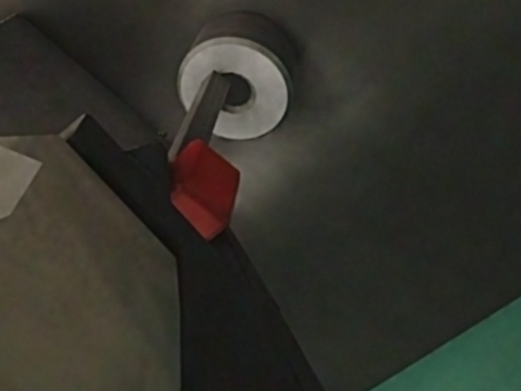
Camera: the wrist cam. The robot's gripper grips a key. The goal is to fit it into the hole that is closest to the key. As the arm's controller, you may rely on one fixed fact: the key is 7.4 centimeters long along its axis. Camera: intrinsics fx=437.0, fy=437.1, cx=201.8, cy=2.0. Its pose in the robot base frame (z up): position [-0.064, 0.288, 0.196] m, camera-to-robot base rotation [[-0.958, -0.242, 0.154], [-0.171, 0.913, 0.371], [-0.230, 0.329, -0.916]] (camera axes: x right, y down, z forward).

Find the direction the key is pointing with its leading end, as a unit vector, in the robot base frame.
[-0.01, -0.02, -1.00]
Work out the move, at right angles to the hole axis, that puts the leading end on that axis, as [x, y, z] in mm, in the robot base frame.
[-6.8, 4.0, 0.0]
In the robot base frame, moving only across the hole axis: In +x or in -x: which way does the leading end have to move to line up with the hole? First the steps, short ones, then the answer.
Move right ≈ 7.1 mm, along [-0.99, 0.11, 0.00]
Move away from the camera ≈ 3.3 mm, along [0.11, 0.99, 0.00]
x: 7.1 × -0.99 + 3.3 × 0.11 = -6.7 mm
=> -x
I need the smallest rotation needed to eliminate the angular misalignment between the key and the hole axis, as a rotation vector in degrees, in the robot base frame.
[1, 0, 0]
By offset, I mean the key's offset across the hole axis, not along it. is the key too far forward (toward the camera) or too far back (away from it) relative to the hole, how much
too far forward, 3.3 mm
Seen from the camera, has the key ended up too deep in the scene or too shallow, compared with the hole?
Too shallow
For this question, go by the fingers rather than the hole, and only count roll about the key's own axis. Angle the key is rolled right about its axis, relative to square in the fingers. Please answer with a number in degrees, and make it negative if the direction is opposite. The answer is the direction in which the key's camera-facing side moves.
-12
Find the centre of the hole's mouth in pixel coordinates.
(232,93)
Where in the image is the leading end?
(216,81)
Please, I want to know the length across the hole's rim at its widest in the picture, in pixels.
45 px
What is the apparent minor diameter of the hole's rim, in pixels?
38 px
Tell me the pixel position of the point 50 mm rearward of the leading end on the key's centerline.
(176,178)
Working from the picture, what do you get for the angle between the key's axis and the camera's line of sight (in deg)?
33 degrees
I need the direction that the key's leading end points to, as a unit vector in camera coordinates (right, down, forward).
[0.24, -0.35, 0.91]
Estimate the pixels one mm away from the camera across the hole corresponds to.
2.3
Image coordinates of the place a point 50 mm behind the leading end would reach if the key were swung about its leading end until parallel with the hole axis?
(178,176)
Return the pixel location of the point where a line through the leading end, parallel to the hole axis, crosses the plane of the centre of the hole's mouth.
(217,79)
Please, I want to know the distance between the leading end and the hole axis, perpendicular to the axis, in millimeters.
7.8 mm
